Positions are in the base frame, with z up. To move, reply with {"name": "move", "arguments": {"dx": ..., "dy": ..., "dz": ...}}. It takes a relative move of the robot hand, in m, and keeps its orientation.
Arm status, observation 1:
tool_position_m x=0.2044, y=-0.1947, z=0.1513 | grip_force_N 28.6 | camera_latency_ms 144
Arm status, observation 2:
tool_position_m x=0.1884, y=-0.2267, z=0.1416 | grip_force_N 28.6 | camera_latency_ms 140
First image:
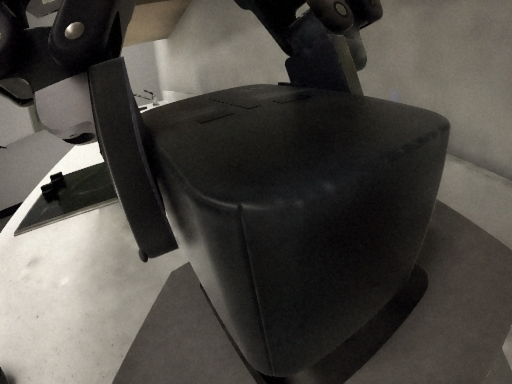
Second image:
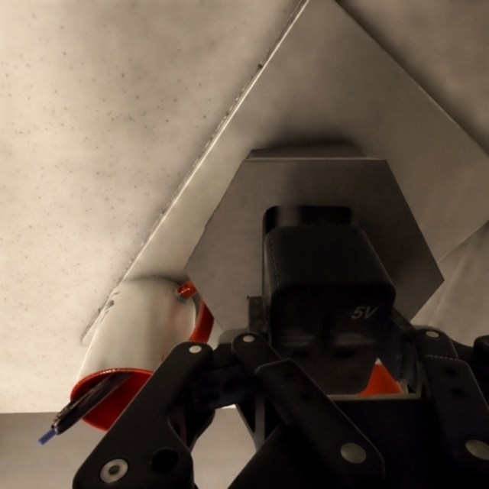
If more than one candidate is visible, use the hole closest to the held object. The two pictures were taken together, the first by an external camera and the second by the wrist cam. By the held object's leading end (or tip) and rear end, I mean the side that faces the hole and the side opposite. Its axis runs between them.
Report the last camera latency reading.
140 ms
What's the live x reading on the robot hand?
0.1884 m
